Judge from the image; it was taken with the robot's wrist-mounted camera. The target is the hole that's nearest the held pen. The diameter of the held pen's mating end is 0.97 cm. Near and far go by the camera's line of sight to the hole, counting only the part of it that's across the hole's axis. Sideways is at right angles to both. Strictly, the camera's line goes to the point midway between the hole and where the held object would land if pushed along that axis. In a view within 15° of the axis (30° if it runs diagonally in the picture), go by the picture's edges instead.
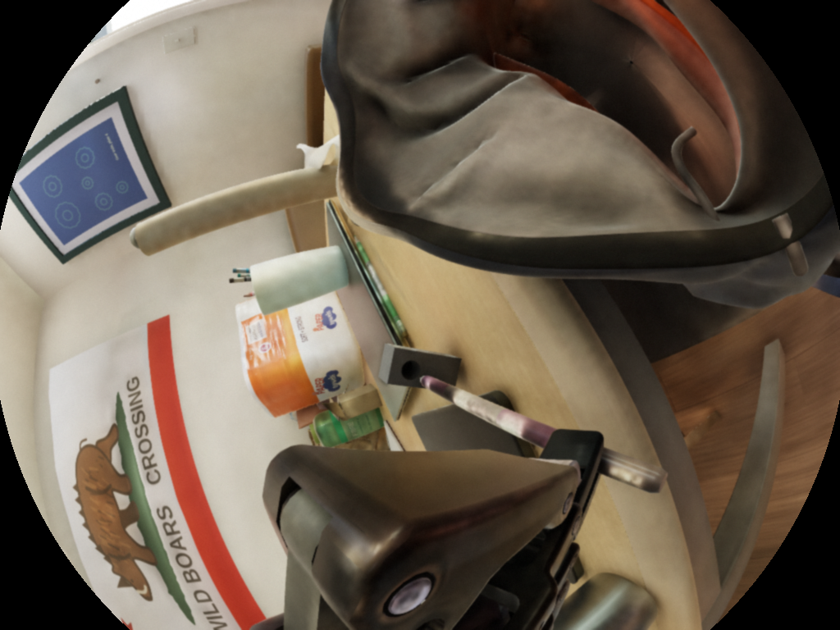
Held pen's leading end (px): (420, 378)
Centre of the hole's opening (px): (410, 370)
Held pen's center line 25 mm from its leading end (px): (435, 385)
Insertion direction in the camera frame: [-0.40, -0.04, 0.92]
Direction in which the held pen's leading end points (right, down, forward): [-0.43, -0.03, 0.90]
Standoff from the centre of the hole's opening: 0.2 mm
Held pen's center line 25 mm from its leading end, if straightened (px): (434, 386)
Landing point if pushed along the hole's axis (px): (419, 377)

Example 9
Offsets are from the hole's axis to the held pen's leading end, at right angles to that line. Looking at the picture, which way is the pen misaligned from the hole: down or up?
Down

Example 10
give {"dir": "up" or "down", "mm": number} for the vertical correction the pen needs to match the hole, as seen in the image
{"dir": "up", "mm": 1.7}

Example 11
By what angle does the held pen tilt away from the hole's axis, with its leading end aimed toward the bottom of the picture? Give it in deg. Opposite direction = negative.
1

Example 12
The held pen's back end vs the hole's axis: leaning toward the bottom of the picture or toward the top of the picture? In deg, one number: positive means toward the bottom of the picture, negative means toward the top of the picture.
-1

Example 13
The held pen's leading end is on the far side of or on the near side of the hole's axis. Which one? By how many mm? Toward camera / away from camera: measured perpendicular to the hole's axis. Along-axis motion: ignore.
10.2 mm to the far side

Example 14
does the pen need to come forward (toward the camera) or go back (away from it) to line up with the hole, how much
forward, 10.2 mm

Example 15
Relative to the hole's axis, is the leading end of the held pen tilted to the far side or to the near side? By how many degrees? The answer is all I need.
1° to the near side

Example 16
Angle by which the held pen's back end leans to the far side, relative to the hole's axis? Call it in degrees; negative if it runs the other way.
1
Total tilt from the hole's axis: 2°
